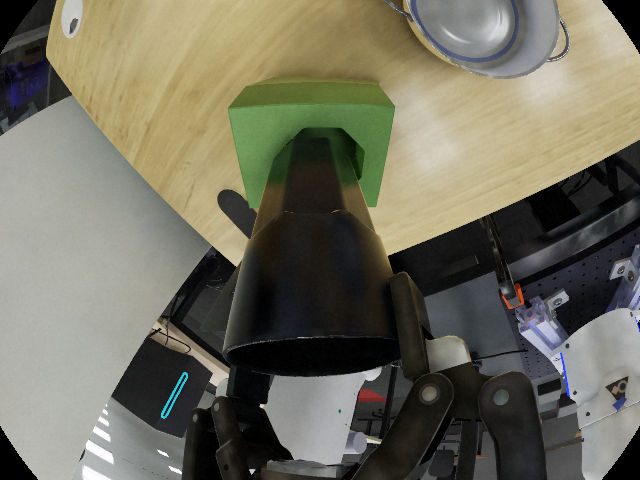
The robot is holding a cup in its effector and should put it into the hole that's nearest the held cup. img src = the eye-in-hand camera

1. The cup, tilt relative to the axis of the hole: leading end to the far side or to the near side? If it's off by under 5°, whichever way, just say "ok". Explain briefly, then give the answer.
If it were straight, the cup would be seen about 34° from end-on
It's seen about 35° from end-on
Its back end leans 35 - 34 = 1° to the far side, so its leading end points to the near side
Answer: ok
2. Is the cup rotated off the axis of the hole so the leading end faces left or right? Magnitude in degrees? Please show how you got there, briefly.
Leading end at (311, 168)
50 mm back along its center line: (313, 219)
If it were straight, that would be at (310, 219)
The difference has a component of 3.0 px right
At about 1.77 px/mm, that's 3.0 / 1.77 = 1.7 mm
Its back end leans asin(1.7 / 50) = 2° that way, so its leading end points left
Answer: left, 2°
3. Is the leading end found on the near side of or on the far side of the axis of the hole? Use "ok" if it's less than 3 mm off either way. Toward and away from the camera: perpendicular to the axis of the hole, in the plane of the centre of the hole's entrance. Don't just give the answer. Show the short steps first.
Leading end at (311, 168), hole at (322, 164)
Gap along the axis ≈ 4.5 mm
Pushed straight in, it lands at (311, 165)
Its miss has a component of 1.0 px to the far side
Scale that way ≈ 1.14 px/mm
Offset = 1.0 / 1.14 = 0.9 mm
Answer: ok
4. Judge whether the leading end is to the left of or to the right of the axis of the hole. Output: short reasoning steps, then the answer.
Leading end at (311, 168), hole at (322, 164)
Gap along the axis ≈ 4.5 mm
Pushed straight in, it lands at (311, 165)
Its miss has a component of 11.0 px left
Scale that way ≈ 1.39 px/mm
Offset = 11.0 / 1.39 = 7.9 mm
Answer: left
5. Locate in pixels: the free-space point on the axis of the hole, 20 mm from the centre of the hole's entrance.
(323, 180)
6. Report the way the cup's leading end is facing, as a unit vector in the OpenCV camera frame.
[-0.05, -0.78, 0.63]
